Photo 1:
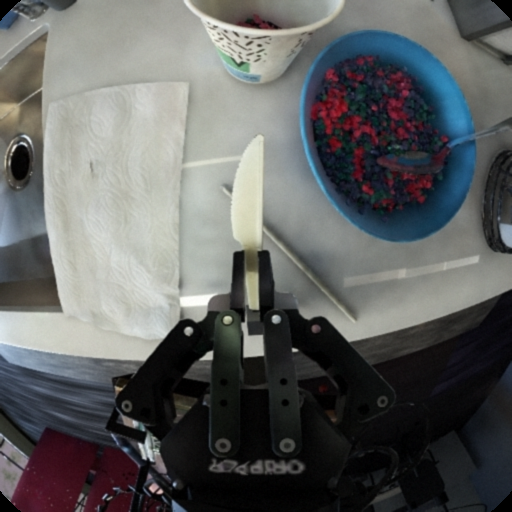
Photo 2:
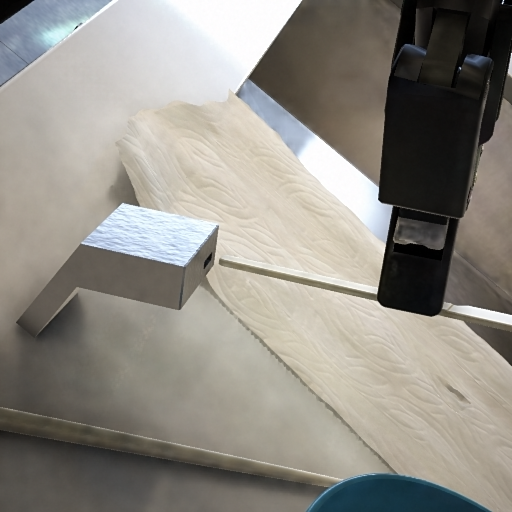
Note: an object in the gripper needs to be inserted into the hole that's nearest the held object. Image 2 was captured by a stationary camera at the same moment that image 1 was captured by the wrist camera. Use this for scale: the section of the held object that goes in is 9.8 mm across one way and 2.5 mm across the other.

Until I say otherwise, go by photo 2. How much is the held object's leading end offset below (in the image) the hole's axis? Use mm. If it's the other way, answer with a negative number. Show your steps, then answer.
Leading end at (220, 259), hole at (207, 260)
Gap along the axis ≈ 3.6 mm
Pushed straight in, it lands at (210, 257)
Its miss has a component of 3.8 px up in the image
Scale that way ≈ 2.83 px/mm
Offset = 3.8 / 2.83 = 1.3 mm
Answer: -1.3
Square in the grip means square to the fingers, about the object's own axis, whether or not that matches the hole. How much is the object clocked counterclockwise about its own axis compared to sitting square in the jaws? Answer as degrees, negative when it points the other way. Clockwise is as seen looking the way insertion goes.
-8
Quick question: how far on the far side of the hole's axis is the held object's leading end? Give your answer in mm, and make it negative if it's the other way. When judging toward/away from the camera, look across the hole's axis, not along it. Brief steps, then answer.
Photo 2: leading end at (220, 259), hole at (207, 260)
Photo 1: leading end at (254, 308), hole at (258, 310)
Let g be the gap along the axis, d the offset away from photo 2's camera, and s the offset downward in photo 2
s ≈ -1.3 mm
In photo 2 it looks 4.2 mm out along the axis: 0.98 g + 0.21 d = 4.2
In photo 1 it looks -3.5 mm across the axis (right is positive): -0.94 d + 0.35 s = -3.5
Solving: g = 3.6 mm, d = 3.2 mm
Answer: 3.2
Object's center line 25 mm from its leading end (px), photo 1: (254, 294)
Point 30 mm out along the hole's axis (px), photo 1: (258, 293)
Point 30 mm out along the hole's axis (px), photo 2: (290, 278)
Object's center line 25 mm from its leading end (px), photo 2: (288, 274)
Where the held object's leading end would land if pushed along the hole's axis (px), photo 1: (254, 310)
